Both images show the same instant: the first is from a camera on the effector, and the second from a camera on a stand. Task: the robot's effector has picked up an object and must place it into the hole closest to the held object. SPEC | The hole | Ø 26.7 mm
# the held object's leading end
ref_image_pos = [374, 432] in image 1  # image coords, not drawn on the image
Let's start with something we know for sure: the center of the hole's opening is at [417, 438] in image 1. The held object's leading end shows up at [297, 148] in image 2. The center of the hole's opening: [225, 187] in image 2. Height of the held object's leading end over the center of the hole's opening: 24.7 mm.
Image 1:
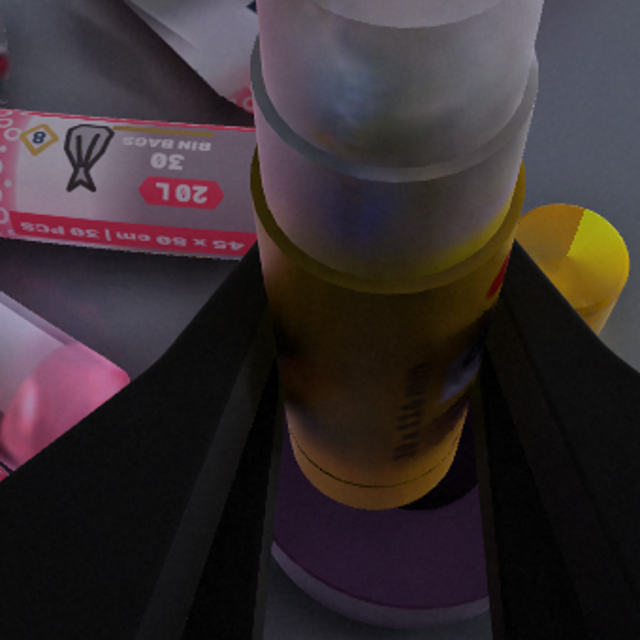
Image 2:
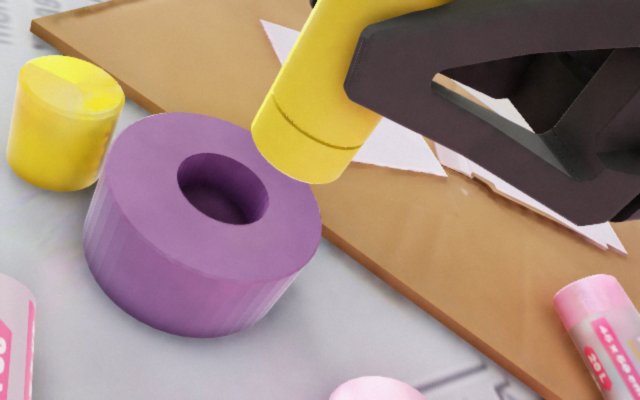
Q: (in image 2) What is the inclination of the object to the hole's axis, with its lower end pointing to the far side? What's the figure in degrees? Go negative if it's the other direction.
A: 1

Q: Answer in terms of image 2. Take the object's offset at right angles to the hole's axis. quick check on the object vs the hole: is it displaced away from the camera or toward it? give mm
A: toward the camera, 2 mm

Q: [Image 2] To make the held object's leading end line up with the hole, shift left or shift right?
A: Left

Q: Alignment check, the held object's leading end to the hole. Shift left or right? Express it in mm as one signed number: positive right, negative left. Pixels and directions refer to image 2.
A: -11
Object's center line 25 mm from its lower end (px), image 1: [377, 366]
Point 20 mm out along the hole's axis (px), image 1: [425, 398]
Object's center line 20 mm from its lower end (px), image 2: [337, 84]
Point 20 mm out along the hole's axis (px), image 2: [254, 134]
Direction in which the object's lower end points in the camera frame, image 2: [-0.48, 0.64, 0.60]
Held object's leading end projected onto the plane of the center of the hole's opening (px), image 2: [256, 212]
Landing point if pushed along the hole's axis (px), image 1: [370, 478]
